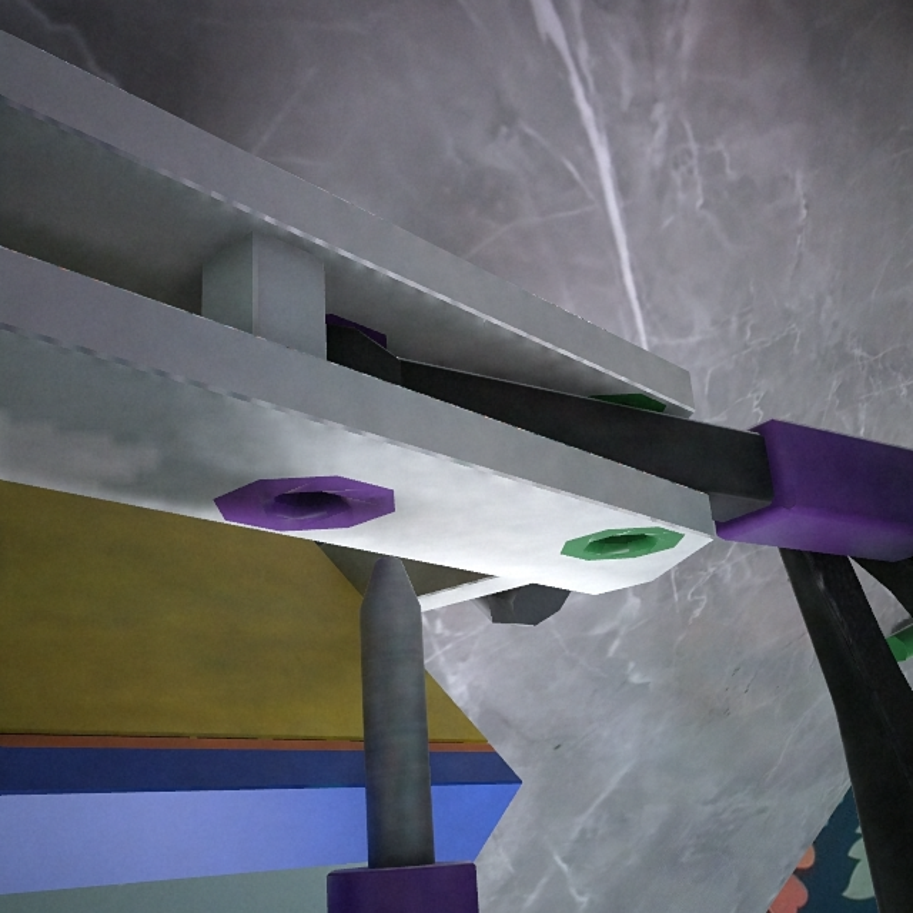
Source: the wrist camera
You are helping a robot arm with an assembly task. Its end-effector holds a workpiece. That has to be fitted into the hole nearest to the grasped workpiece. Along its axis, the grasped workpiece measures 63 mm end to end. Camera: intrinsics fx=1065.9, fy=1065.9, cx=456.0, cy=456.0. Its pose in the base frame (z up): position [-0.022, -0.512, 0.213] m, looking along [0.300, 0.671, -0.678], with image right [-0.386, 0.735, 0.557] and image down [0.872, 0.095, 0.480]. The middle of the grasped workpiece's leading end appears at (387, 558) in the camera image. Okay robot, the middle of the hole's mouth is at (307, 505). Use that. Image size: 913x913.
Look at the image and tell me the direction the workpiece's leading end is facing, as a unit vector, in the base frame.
[-0.70, 0.08, -0.71]
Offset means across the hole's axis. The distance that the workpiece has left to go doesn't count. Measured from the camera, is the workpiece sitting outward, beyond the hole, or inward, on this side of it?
Outward
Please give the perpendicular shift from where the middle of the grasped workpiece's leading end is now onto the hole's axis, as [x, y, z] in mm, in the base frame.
[1.8, -7.2, -2.7]
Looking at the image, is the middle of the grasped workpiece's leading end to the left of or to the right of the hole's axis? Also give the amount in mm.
8 mm right
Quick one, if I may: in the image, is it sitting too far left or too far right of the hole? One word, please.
right
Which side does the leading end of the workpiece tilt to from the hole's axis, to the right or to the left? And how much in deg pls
0°
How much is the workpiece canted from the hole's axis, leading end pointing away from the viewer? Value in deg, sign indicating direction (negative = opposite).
-1
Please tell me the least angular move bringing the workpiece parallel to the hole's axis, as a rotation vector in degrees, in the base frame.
[0, -1, 0]
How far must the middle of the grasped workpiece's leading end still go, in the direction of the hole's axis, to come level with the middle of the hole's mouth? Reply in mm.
5 mm
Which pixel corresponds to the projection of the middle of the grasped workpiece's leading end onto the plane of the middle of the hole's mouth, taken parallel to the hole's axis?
(385, 508)
